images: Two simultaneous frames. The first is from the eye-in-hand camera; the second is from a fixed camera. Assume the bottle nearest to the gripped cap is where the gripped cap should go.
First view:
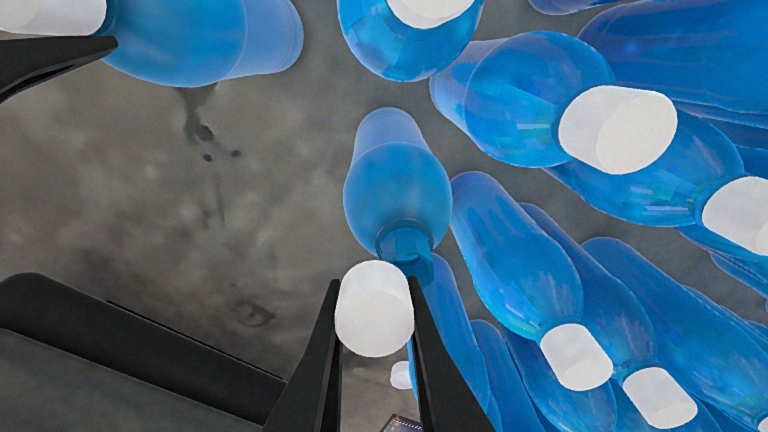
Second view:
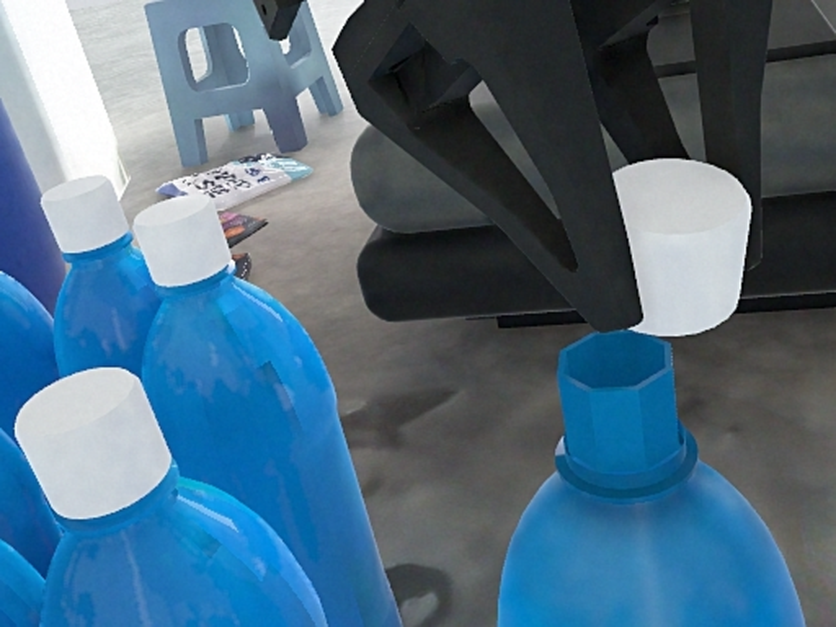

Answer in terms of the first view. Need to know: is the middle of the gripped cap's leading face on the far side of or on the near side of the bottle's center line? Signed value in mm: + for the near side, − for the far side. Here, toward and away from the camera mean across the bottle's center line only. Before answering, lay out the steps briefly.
The first view: leading end at [374, 292], bottle at [408, 274]
The second view: leading end at [663, 289], bottle at [614, 359]
Let g be the gap along the axis, d the offset away from the first view's camera, and s the offset to the right in the first view
s ≈ -16.2 mm
In the first view it looks 5.6 mm out along the axis: 0.62 g + 0.78 d + 0.07 s = 5.6
In the second view it looks 13.8 mm out along the axis: 0.84 g + 0.42 d - 0.33 s = 13.8
Solving: g = 9.5 mm, d = 1.1 mm
So: -1.1

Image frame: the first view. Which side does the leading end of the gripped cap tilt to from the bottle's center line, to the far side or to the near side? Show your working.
If it were straight, the gripped cap would be seen about 41° from end-on
It's seen about 30° from end-on
Its tail end leans 41 - 30 = 11° to the near side, so its leading end points to the far side
So: Far side

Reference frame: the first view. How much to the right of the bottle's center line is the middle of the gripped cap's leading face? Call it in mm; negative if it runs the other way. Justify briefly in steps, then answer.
Leading end at [374, 292], bottle at [408, 274]
Gap along the axis ≈ 9.5 mm
Pushed straight on, it lands at [374, 278]
Its miss has a component of 34.4 px left
Scale that way ≈ 2.13 px/mm
Offset = 34.4 / 2.13 = 16.2 mm
So: -16.2
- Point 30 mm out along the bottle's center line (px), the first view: [416, 323]
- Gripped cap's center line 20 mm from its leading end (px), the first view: [374, 318]
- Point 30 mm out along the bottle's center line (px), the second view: [599, 231]
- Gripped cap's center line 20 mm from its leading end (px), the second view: [669, 211]
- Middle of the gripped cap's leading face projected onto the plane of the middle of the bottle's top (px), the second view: [667, 327]

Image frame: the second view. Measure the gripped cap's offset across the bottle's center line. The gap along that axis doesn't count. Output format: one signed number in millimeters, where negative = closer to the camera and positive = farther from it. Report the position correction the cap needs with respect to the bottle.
-11.2
